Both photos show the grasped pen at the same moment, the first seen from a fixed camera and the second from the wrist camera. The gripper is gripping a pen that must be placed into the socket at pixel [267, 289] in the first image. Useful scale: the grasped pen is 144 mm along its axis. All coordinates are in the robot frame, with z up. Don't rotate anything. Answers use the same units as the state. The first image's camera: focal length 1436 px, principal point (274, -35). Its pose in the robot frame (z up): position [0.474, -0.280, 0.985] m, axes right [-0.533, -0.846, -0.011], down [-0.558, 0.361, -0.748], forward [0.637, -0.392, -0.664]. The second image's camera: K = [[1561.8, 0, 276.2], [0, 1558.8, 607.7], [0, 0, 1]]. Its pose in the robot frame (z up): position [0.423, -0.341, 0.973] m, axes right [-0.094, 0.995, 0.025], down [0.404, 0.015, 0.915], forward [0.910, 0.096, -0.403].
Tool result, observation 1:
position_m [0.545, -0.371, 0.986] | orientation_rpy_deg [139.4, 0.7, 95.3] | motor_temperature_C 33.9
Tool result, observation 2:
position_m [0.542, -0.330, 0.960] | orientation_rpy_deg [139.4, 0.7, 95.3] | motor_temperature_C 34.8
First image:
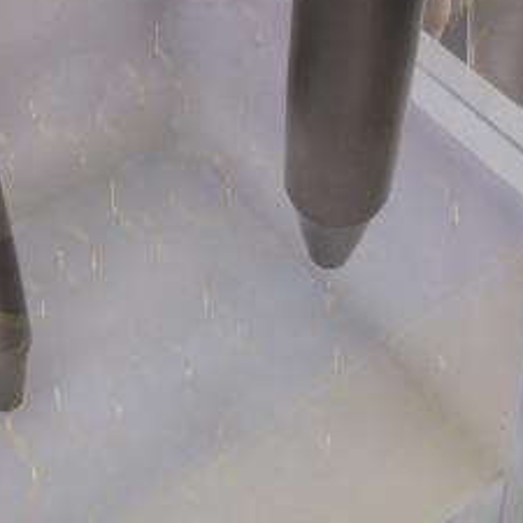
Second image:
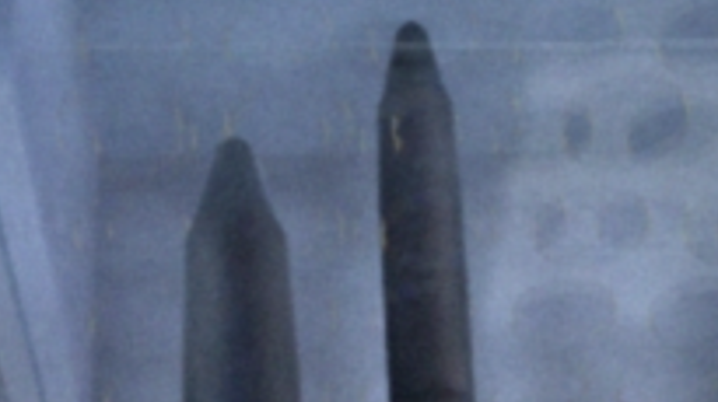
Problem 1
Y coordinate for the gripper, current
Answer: -0.330 m
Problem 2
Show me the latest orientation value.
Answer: [139.4, 0.7, 95.3]
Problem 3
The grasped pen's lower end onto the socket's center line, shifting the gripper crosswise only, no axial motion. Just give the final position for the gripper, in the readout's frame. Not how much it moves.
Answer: [0.544, -0.324, 0.960]
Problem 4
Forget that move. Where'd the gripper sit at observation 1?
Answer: [0.545, -0.371, 0.986]
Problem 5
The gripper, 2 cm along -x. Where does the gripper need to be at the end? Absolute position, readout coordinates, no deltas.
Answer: [0.522, -0.330, 0.960]
